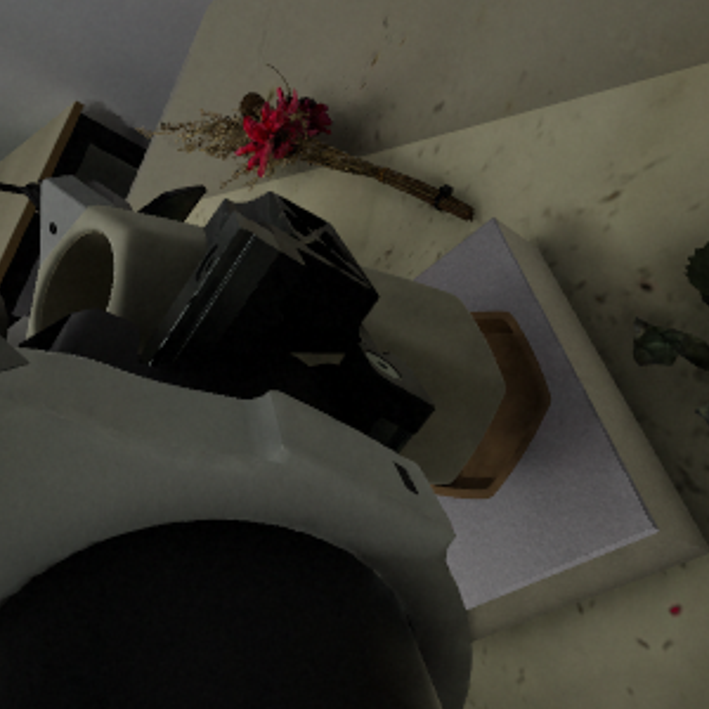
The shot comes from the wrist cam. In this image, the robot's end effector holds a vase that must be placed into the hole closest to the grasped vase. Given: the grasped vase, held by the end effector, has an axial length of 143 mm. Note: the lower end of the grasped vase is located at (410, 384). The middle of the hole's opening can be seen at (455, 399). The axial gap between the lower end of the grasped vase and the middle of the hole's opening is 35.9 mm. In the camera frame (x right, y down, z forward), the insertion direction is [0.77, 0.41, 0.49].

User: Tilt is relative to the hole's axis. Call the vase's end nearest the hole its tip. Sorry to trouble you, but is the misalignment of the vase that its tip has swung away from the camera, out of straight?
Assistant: Yes
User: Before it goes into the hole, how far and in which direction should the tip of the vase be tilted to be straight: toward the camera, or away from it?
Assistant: 13° toward the camera
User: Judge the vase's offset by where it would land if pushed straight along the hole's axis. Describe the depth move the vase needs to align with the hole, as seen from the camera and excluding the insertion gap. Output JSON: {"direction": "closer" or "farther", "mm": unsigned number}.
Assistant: {"direction": "farther", "mm": 9}
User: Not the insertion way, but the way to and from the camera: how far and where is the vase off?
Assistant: 9 mm too close to the camera
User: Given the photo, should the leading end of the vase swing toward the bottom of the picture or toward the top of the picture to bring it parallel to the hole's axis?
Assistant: down
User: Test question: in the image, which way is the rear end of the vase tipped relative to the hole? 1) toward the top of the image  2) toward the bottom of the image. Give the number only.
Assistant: 2
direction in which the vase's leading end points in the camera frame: [0.67, 0.29, 0.68]
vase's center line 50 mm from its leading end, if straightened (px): (311, 339)
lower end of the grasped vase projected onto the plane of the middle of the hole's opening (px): (469, 411)
